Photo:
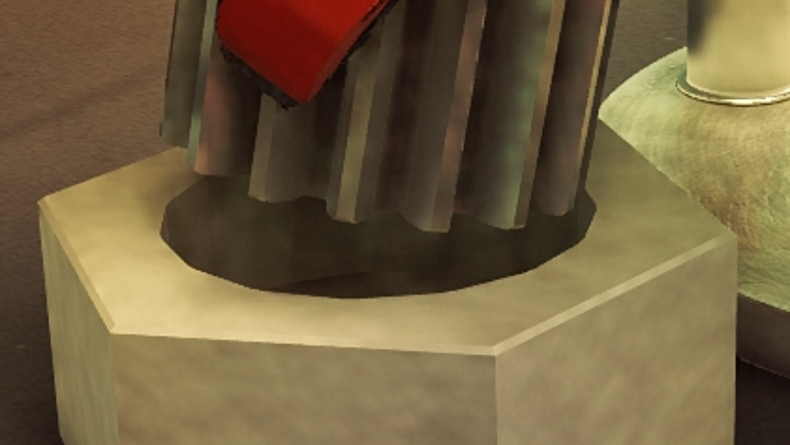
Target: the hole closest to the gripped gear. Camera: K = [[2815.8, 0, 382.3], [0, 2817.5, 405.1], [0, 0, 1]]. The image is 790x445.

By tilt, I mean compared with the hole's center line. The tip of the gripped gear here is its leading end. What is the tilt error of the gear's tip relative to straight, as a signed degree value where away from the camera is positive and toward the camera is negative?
-3°

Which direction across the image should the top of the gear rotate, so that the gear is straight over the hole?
Left
